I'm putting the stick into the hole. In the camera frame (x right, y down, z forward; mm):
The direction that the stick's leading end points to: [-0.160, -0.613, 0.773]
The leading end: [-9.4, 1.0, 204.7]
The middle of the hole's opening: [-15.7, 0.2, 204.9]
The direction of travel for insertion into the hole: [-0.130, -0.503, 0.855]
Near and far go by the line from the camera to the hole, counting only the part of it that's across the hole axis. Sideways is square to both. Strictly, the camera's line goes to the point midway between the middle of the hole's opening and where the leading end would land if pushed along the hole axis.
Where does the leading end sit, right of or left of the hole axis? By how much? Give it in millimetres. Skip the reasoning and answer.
6 mm right
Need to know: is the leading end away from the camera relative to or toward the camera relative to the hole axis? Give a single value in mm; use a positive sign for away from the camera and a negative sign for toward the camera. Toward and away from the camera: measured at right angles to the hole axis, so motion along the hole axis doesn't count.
1
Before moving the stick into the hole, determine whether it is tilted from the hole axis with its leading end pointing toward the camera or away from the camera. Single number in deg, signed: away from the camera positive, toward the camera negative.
-8
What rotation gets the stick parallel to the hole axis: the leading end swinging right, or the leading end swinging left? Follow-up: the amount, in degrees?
1° right
